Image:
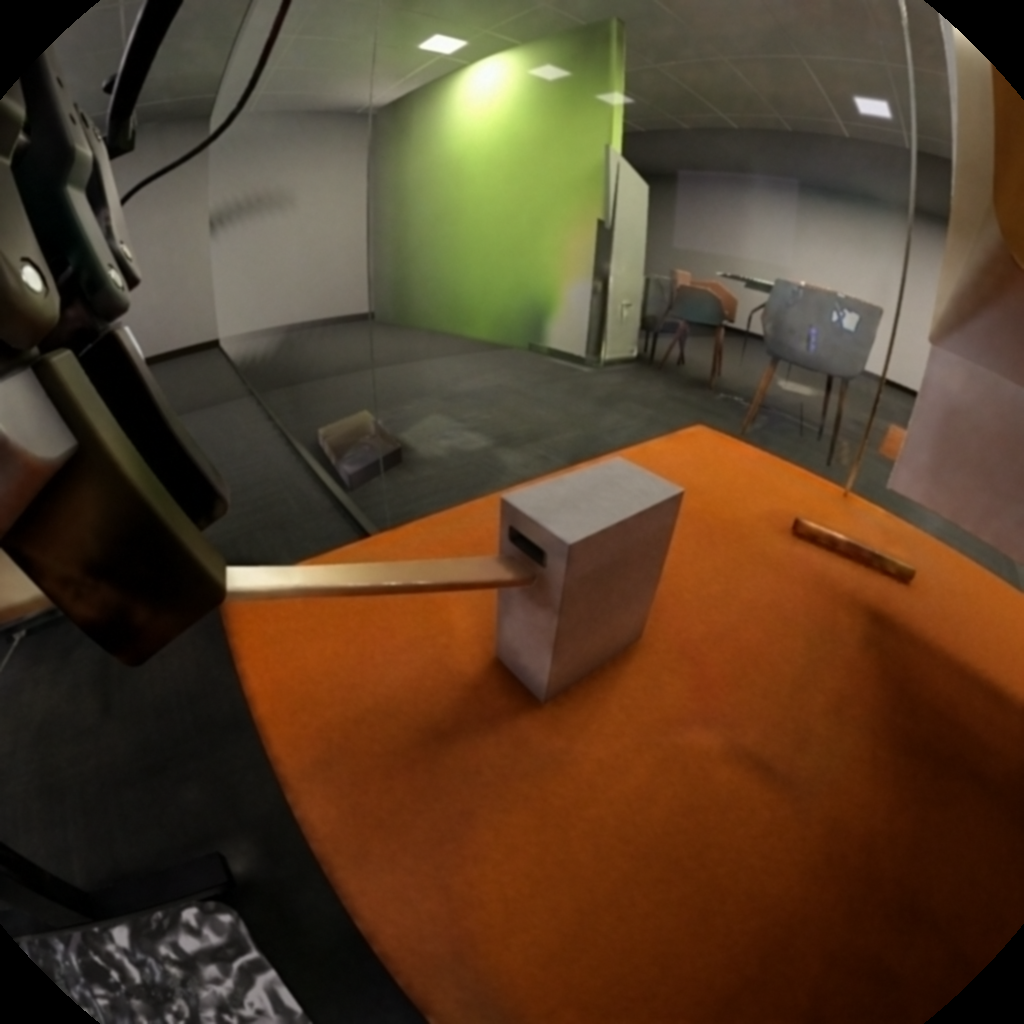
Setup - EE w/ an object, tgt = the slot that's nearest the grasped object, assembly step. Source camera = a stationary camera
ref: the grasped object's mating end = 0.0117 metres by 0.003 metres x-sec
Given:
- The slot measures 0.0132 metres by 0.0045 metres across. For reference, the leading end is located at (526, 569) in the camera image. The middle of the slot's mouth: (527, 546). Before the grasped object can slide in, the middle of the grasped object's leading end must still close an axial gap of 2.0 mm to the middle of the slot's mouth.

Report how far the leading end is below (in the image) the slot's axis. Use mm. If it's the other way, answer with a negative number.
5.4
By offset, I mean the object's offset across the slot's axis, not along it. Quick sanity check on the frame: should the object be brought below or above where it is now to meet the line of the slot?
Above
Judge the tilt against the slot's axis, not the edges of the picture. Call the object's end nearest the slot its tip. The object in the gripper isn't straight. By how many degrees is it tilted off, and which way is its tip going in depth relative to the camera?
16°, tip away from the camera
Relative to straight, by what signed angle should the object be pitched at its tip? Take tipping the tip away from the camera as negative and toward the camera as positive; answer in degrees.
+16°
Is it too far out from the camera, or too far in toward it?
Too far out from the camera, 1.8 mm.
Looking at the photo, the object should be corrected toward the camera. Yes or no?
Yes
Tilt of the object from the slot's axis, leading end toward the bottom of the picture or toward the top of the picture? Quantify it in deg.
Down, 14°
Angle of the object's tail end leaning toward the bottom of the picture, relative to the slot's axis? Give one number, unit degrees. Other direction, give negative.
-14
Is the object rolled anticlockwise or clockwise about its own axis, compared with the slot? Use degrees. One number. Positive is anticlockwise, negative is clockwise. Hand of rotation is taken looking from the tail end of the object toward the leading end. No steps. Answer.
0
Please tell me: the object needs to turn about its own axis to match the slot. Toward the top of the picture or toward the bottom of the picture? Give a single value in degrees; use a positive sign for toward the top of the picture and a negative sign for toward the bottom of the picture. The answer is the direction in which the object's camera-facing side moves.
0
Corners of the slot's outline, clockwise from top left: (511, 527), (544, 551), (542, 566), (511, 541)
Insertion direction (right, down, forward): [0.79, -0.29, 0.54]
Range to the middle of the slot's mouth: 11.7 cm
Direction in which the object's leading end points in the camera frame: [0.71, 0.04, 0.70]
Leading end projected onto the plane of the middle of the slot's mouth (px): (531, 566)
